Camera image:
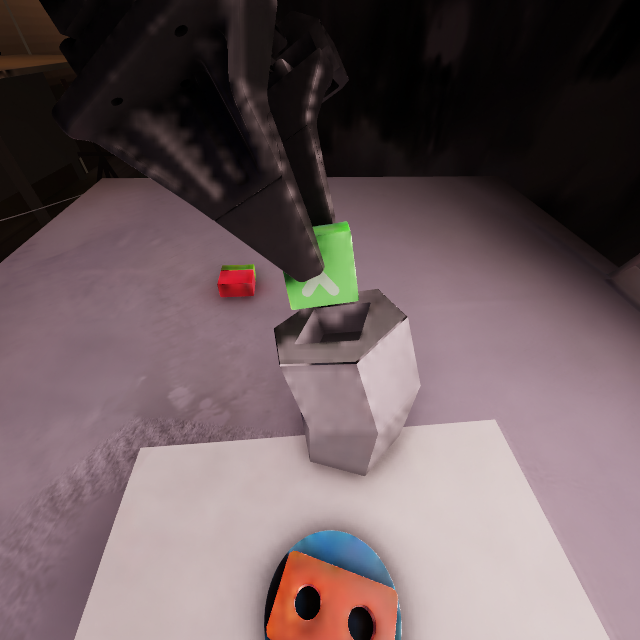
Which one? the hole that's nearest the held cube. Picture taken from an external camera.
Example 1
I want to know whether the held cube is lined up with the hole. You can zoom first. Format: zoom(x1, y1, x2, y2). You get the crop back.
zoom(200, 170, 410, 380)
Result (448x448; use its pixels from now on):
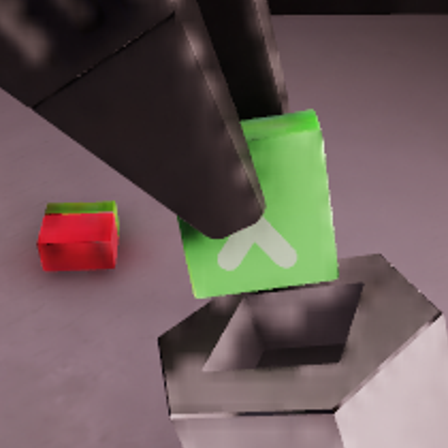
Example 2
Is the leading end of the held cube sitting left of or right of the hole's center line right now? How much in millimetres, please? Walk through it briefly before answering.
Leading end at (267,265), hole at (286,325)
Gap along the axis ≈ 14.9 mm
Pushed straight in, it lands at (287,326)
Its miss has a component of 1.4 px right
Scale that way ≈ 4.68 px/mm
Offset = 1.4 / 4.68 = 0.3 mm
Final answer: right, 0.3 mm
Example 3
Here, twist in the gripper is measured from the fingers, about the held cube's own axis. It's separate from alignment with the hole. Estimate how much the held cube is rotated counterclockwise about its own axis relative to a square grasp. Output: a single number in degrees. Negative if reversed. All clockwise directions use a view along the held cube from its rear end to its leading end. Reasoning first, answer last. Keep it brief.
Across its leading end, its midline runs from (202,274) to (334,256)
Square in the fingers, that would run from (205,269) to (334,261)
So it's rolled about 13° counterclockwise
Final answer: 13
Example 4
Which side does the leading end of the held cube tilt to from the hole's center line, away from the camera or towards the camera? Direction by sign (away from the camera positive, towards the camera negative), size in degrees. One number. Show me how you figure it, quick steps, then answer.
If it were straight, the held cube would be seen about 65° from end-on
It's seen about 71° from end-on
Its rear end leans 71 - 65 = 6° away from the camera, so its leading end points towards the camera
Final answer: -6
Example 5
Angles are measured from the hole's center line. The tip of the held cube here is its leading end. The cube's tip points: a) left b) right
a
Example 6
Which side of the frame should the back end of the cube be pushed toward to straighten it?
Left
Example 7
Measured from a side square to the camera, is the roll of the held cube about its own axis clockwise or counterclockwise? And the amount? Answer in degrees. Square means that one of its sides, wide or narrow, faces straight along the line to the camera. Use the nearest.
clockwise, 5°
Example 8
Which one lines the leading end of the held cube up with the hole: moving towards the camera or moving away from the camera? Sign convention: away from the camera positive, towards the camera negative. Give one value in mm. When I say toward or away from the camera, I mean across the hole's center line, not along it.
0.5
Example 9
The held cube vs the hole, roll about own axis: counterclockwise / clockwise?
counterclockwise
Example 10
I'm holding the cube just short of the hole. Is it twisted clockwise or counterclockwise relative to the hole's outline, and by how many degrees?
Counterclockwise, 17 degrees.
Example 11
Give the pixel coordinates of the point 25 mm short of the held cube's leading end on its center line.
(247,140)
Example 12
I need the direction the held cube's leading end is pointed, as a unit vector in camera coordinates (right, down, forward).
[0.16, 0.90, 0.41]
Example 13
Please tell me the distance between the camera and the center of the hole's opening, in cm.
14.0 cm
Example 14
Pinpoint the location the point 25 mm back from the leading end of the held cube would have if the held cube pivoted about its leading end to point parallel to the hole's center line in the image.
(229,148)
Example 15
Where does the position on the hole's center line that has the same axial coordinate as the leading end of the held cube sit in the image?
(266,265)
